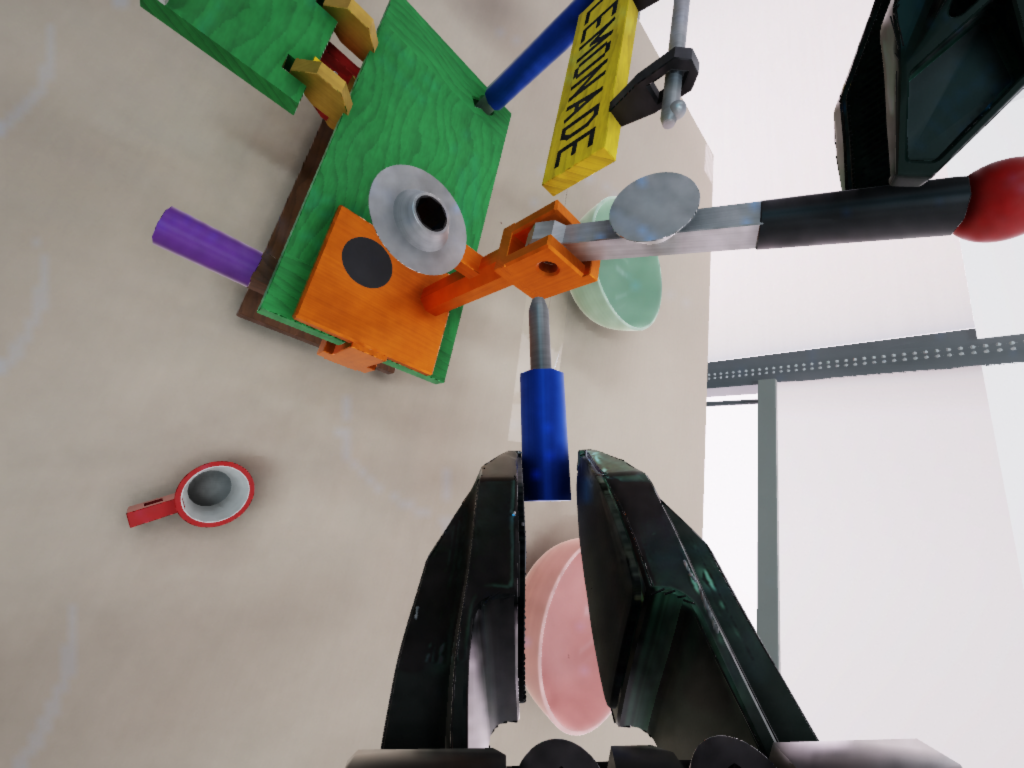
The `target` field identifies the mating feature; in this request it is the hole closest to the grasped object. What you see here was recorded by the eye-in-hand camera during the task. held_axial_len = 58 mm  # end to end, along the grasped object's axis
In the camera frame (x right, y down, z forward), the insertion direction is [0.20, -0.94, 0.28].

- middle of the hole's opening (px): [547, 268]
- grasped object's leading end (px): [538, 299]
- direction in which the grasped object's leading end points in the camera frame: [-0.02, -0.95, 0.31]
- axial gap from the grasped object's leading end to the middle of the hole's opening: 16 mm
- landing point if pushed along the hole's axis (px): [547, 253]
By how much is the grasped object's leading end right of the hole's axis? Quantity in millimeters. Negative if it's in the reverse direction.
-1
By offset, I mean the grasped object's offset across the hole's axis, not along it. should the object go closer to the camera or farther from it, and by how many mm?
farther from the camera, 8 mm
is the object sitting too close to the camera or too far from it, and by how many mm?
too close to the camera, 8 mm
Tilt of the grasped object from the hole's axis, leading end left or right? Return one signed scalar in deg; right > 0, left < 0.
-12
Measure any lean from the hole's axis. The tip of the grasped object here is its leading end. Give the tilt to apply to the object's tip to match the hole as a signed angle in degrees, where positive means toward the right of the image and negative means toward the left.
+12°
